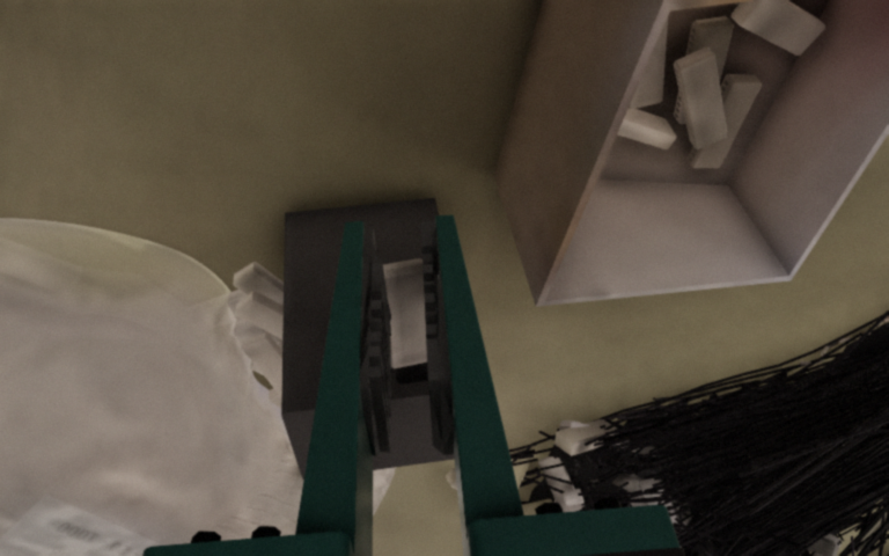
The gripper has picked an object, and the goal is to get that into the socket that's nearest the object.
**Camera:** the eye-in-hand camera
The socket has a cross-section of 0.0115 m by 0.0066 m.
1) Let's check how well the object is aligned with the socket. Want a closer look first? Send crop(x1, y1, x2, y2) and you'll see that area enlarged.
crop(320, 230, 500, 410)
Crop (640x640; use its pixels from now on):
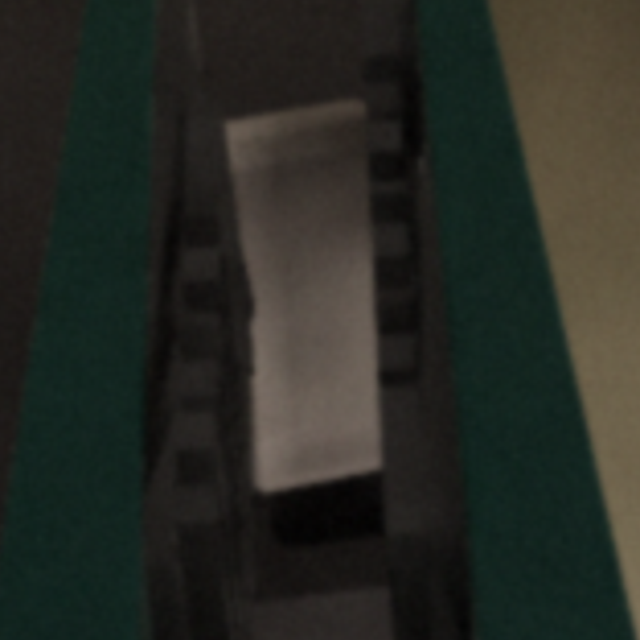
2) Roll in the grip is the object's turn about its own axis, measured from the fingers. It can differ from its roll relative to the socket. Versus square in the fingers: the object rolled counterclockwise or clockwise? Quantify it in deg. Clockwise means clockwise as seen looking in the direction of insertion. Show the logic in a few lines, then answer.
Across its leading end, its midline runs from x=249, y=473 to x=385, y=445
Square in the fingers, that would run from x=247, y=463 to x=387, y=455
So it's rolled about 11° counterclockwise
Answer: counterclockwise, 11°
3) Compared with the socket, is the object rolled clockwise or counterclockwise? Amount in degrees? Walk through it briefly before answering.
Across its leading end, its midline runs from x=249, y=473 to x=385, y=445
Matched to the socket, that would run from x=247, y=467 to x=387, y=451
So it's rolled about 7° counterclockwise
Answer: counterclockwise, 7°
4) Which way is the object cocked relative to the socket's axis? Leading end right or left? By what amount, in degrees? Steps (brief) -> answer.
Leading end at x=317, y=459
30 mm back along its center line: x=299, y=155
If it were straight, that would be at x=297, y=186
The difference has a component of 3.8 px right
At about 15.05 px/mm, that's 3.8 / 15.05 = 0.3 mm
Its tail end leans asin(0.3 / 30) = 1° that way, so its leading end points left
Answer: left, 1°
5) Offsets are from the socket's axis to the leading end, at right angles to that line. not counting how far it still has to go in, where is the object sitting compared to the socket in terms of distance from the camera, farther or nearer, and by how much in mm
farther, 3.2 mm
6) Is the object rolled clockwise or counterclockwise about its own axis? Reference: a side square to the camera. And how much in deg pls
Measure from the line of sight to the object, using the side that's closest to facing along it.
counterclockwise, 10°
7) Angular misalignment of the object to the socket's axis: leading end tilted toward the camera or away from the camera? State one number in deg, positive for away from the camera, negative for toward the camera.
-6
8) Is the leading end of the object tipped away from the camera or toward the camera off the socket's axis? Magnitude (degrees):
toward, 6°
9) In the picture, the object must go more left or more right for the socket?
More right
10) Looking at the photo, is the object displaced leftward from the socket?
Yes
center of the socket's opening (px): x=346, y=502
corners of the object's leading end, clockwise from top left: x=241, y=446, x=376, y=419, x=394, y=472, x=256, y=501
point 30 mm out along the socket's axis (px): x=329, y=233
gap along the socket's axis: 1.3 mm
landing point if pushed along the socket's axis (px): x=318, y=470
